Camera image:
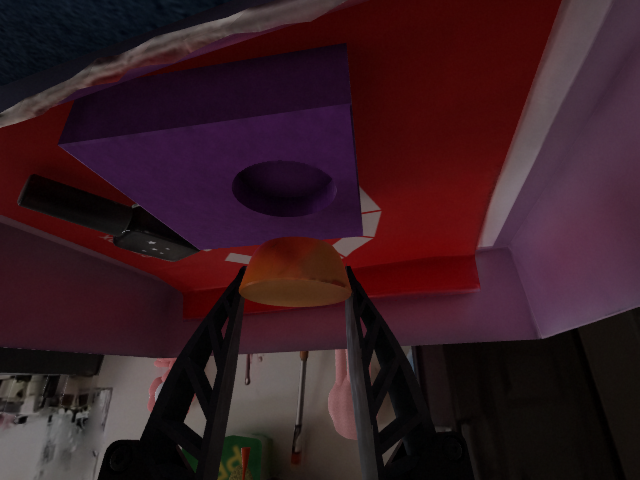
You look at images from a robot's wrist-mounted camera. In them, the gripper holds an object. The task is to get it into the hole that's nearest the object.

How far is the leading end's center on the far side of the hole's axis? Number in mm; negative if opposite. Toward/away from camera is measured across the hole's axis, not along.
9

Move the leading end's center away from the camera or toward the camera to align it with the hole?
toward

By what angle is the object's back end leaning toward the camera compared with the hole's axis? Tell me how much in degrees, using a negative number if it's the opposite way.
0

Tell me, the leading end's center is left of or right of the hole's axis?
right
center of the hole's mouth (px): (284,192)
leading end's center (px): (297,252)
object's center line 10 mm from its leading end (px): (296,277)
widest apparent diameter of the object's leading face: 83 px
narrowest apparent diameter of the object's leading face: 30 px
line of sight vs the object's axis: 69°
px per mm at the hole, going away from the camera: 1.4
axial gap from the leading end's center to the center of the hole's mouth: 20 mm
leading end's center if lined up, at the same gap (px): (283,242)
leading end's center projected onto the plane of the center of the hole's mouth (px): (297,205)
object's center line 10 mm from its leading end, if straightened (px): (297,277)
